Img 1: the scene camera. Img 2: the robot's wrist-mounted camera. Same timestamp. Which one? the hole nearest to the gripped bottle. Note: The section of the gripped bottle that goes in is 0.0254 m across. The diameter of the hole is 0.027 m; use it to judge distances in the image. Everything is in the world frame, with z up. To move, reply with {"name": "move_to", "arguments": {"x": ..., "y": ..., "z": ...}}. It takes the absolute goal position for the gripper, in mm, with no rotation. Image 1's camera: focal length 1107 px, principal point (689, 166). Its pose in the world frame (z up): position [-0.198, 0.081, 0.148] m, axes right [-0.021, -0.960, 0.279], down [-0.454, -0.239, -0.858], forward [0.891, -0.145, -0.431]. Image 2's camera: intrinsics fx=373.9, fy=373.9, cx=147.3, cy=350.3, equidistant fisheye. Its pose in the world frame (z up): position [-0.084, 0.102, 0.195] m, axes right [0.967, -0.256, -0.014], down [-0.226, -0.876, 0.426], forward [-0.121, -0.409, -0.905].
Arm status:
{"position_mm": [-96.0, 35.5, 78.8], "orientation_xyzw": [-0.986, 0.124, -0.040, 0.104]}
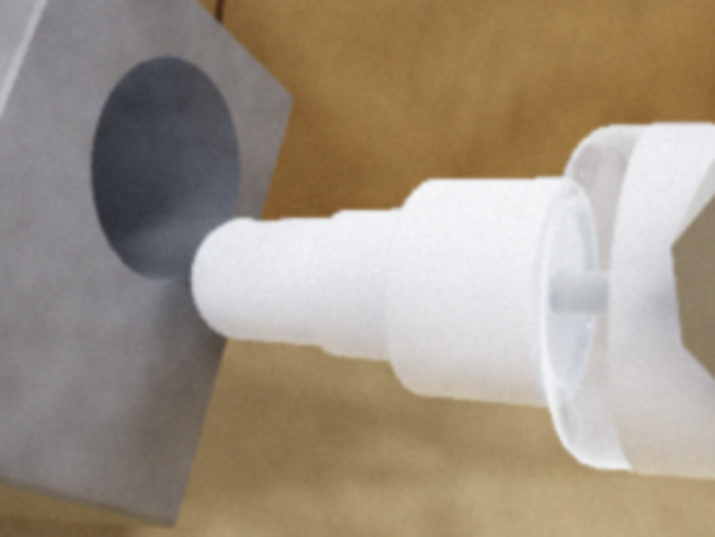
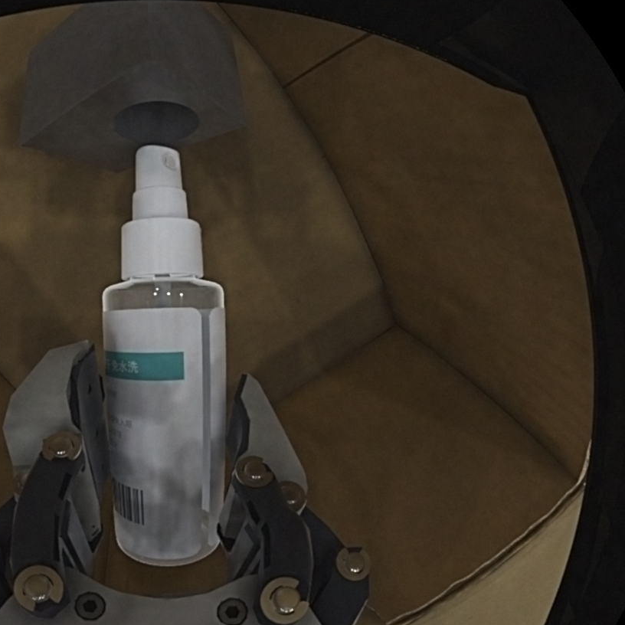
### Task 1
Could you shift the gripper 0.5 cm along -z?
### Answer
{"name": "move_to", "arguments": {"x": -96.0, "y": 35.5, "z": 73.8}}
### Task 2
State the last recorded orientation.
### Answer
[-0.986, 0.124, -0.040, 0.104]
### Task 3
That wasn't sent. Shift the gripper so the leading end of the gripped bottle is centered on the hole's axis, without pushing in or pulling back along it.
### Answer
{"name": "move_to", "arguments": {"x": -95.1, "y": 40.8, "z": 92.7}}
